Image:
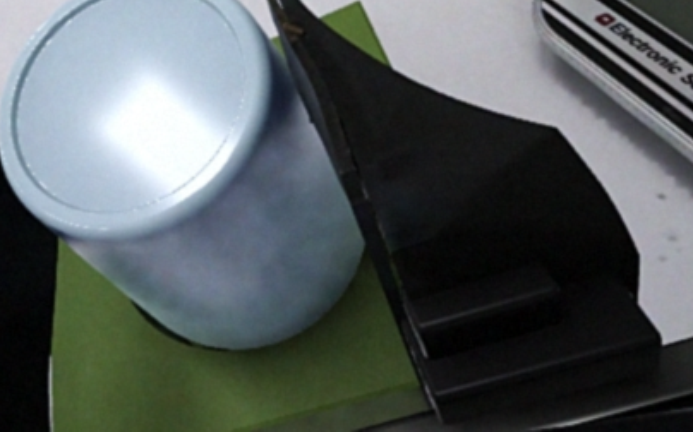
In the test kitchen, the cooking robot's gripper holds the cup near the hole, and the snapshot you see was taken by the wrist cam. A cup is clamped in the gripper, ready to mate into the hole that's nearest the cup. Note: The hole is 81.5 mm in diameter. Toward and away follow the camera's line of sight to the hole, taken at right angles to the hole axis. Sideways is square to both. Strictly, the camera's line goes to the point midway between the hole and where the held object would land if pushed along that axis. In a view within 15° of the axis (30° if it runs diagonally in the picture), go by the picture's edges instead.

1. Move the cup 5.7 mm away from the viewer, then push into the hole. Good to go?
No. Tilt the cup's back end 11° away from the viewer, pivoting on its bottom. Then make that move, and push it straight in.
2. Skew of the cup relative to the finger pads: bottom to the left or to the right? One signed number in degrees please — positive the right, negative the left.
-1
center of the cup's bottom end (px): (234, 209)
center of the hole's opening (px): (229, 210)
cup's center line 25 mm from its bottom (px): (209, 182)
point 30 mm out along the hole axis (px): (186, 166)
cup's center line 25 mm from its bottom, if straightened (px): (198, 171)
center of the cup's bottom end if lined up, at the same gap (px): (219, 200)
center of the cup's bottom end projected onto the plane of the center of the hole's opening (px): (243, 219)
